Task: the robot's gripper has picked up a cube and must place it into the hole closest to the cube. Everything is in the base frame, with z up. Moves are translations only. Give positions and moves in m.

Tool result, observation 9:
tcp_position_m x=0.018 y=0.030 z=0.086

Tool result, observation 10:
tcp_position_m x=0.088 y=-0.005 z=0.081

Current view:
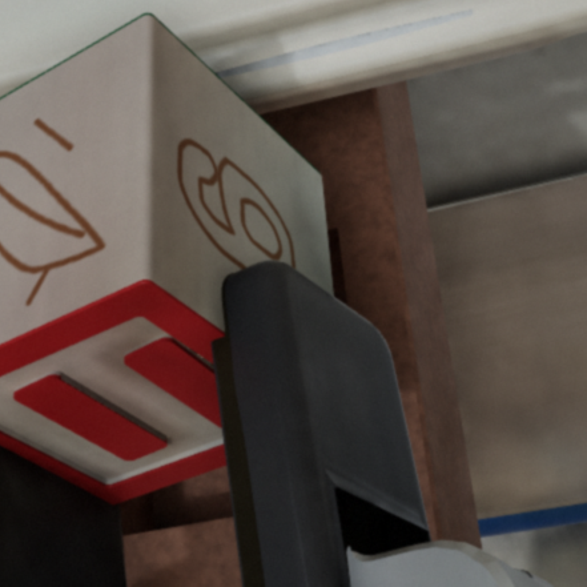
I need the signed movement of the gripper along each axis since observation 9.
x=0.070 y=-0.035 z=-0.005
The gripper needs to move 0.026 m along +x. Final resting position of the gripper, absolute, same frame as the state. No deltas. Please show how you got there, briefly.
Now at x=0.088 y=-0.005 z=0.081
Move by x=0.026 y=0.000 z=0.000
x: 0.088 + 0.026 = 0.114
y: -0.005 + 0.000 = -0.005
z: 0.081 + 0.000 = 0.081
Final answer: x=0.114 y=-0.005 z=0.081
